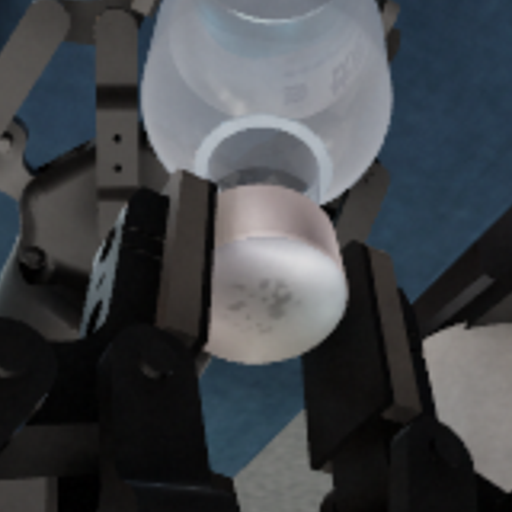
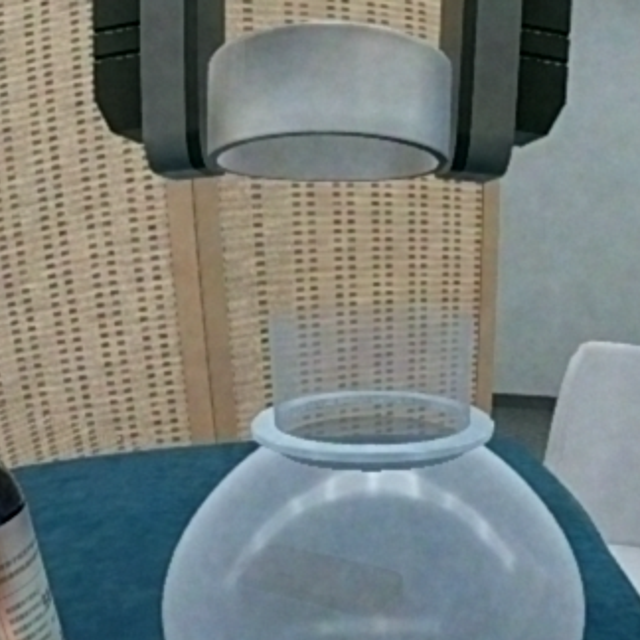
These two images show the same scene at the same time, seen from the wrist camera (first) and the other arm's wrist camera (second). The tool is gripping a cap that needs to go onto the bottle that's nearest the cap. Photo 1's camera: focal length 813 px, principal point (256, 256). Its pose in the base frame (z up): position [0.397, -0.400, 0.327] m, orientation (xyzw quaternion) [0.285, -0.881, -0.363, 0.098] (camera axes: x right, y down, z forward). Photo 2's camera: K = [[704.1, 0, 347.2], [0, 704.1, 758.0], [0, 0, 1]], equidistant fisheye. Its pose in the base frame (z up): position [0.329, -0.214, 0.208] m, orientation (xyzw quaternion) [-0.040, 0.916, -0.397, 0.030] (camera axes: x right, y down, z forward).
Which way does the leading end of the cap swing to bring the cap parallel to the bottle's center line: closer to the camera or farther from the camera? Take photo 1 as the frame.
Closer
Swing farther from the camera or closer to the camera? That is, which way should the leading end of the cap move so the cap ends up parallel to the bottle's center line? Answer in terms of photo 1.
Closer
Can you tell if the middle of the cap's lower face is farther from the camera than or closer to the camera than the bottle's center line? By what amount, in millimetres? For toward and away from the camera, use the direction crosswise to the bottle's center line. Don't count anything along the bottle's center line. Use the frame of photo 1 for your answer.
9 mm closer
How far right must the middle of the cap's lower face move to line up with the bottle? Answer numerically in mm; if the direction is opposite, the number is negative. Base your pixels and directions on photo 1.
1
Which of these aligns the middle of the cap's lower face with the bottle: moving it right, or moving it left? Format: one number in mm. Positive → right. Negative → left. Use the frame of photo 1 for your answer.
1
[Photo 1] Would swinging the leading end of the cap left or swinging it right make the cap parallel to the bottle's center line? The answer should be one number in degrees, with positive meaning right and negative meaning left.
6
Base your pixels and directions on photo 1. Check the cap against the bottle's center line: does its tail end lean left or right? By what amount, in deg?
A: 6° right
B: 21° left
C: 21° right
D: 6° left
A
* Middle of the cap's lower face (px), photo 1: (255, 251)
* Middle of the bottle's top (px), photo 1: (262, 173)
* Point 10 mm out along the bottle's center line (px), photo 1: (261, 202)
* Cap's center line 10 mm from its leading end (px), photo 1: (259, 286)
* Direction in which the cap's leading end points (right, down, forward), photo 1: [-0.07, -0.63, 0.78]
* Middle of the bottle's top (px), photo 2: (372, 416)
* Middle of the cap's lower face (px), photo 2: (327, 160)
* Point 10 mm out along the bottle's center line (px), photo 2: (371, 341)
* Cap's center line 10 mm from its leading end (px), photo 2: (329, 93)
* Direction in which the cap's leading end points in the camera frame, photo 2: [-0.02, 0.82, 0.58]
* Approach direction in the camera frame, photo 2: [0.02, 0.73, 0.68]
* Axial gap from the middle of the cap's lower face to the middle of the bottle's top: 34 mm
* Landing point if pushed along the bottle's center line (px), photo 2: (335, 403)
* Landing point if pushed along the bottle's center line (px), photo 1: (261, 141)
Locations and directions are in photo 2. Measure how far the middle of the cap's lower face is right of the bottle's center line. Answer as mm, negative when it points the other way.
-5
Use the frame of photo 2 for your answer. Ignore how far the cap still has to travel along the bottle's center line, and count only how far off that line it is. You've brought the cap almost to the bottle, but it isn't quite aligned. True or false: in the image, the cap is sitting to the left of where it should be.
True
